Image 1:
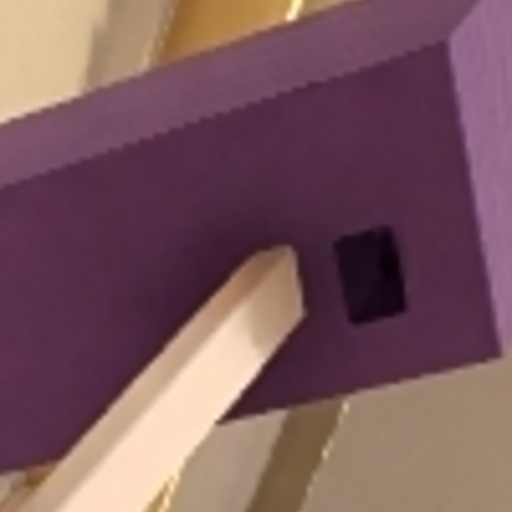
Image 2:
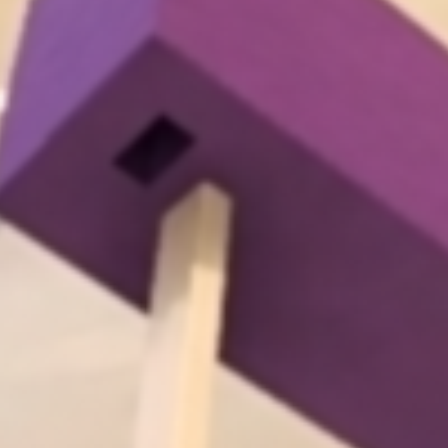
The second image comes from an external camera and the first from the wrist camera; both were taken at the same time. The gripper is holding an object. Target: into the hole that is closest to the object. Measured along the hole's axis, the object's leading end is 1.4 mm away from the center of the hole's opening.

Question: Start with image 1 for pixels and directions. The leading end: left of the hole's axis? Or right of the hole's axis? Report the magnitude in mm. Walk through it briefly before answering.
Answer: Leading end at (277, 285), hole at (370, 276)
Gap along the axis ≈ 1.4 mm
Pushed straight in, it lands at (281, 280)
Its miss has a component of 82.9 px left
Scale that way ≈ 13.27 px/mm
Offset = 82.9 / 13.27 = 6.2 mm
Answer: 6.2 mm left
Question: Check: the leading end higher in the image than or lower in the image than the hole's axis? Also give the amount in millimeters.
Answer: 1.8 mm lower
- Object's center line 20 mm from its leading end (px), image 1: (209, 369)
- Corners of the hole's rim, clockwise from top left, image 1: (332, 239), (392, 222), (409, 312), (349, 327)
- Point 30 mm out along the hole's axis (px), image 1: (273, 412)
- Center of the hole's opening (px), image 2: (154, 150)
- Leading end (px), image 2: (196, 209)
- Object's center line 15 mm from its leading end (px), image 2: (185, 323)
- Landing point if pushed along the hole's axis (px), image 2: (197, 200)
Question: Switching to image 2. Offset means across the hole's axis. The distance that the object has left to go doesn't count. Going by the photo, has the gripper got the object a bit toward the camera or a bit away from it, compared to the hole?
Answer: A bit away from the camera, 4.9 mm.
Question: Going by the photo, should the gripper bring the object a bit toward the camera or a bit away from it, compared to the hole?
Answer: A bit toward the camera, 4.9 mm.
